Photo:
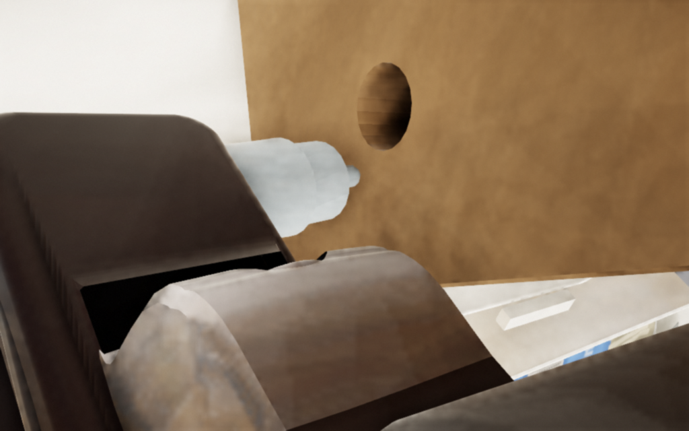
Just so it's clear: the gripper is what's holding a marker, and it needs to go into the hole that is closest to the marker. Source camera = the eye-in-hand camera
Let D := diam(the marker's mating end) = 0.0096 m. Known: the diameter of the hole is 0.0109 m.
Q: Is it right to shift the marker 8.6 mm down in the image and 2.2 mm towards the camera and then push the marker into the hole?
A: No. That move goes the wrong way. Tilt the marker's tail end 5° up in the image and 12° away from the camera, pivoting on its leading end. Move the marker 8.6 mm up in the image and 2.2 mm towards the camera. Then slide it straight in.
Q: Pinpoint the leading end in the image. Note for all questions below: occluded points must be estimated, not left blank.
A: (356, 174)
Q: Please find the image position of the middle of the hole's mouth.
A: (383, 106)
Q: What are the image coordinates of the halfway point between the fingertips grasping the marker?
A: (75, 202)
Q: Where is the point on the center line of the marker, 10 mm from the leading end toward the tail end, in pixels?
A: (299, 184)
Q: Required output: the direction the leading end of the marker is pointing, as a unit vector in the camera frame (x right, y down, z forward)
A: [0.68, -0.15, 0.72]
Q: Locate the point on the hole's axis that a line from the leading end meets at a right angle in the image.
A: (368, 106)
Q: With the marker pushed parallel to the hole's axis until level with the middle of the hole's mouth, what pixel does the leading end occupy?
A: (370, 174)
